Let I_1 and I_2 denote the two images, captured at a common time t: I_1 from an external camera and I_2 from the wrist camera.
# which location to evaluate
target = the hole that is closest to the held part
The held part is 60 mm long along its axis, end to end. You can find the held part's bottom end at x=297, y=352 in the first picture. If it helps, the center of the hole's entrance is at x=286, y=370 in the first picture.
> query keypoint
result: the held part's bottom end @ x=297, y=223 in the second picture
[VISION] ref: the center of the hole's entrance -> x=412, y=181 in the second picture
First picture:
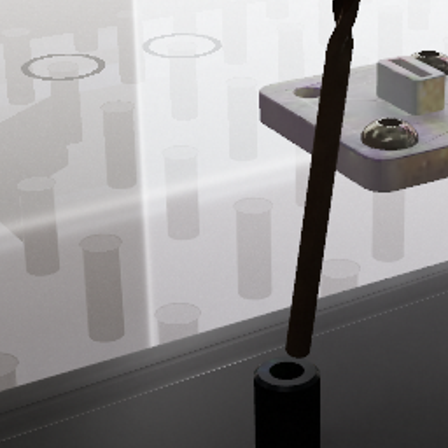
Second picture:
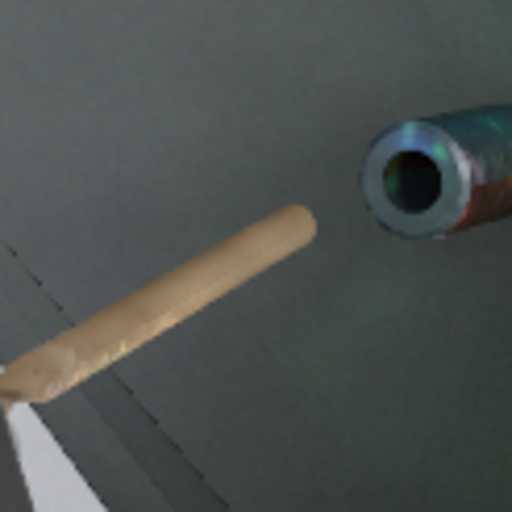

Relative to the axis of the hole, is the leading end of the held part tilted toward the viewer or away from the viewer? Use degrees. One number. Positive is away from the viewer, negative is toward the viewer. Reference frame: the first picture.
1
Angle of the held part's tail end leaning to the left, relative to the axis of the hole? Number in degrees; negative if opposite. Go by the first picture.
-7
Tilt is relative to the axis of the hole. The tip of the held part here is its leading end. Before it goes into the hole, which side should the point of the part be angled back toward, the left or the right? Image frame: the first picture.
It should be angled back toward the right.
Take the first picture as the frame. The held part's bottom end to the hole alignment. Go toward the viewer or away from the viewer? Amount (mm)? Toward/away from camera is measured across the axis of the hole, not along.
5 mm away
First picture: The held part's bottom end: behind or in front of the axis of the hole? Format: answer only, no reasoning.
in front
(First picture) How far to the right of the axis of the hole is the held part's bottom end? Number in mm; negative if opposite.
1
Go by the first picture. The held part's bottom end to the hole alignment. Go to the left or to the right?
left
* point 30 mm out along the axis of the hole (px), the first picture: x=283, y=79
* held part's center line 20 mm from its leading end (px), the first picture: x=325, y=156
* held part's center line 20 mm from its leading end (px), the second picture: x=136, y=320
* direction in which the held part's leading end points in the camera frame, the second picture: [0.47, -0.09, 0.88]
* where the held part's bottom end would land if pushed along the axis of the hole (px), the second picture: x=333, y=214
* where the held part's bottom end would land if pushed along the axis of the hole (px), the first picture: x=297, y=397
